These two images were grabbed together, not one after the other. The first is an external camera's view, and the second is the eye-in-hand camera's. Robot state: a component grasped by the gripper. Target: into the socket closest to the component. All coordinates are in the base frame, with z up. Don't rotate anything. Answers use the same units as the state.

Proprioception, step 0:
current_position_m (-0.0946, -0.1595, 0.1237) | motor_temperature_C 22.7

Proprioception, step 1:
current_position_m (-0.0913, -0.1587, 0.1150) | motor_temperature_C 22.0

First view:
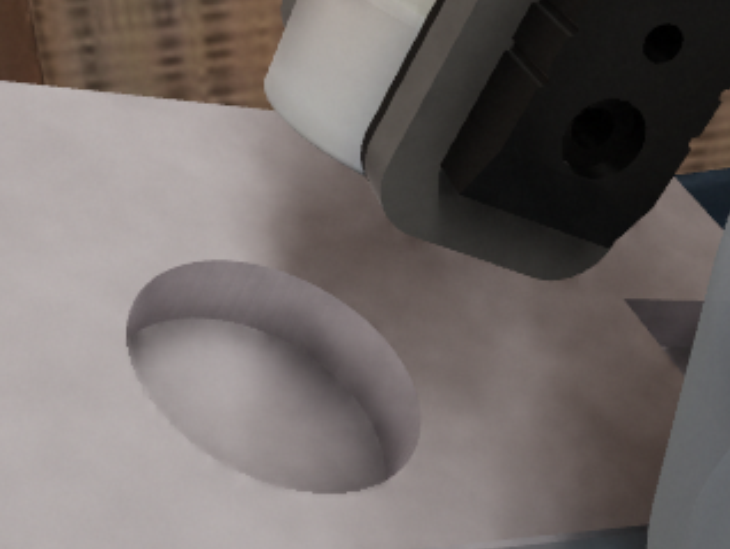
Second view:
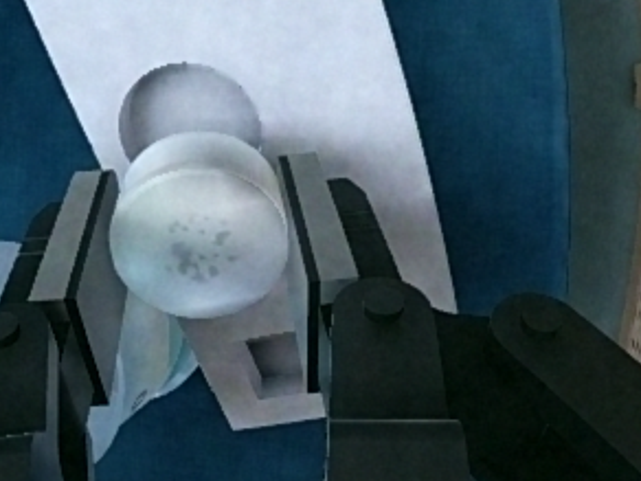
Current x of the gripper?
-0.0913 m

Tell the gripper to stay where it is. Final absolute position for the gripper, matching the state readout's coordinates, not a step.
(-0.0913, -0.1587, 0.1150)

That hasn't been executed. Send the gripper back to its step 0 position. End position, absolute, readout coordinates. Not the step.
(-0.0946, -0.1595, 0.1237)
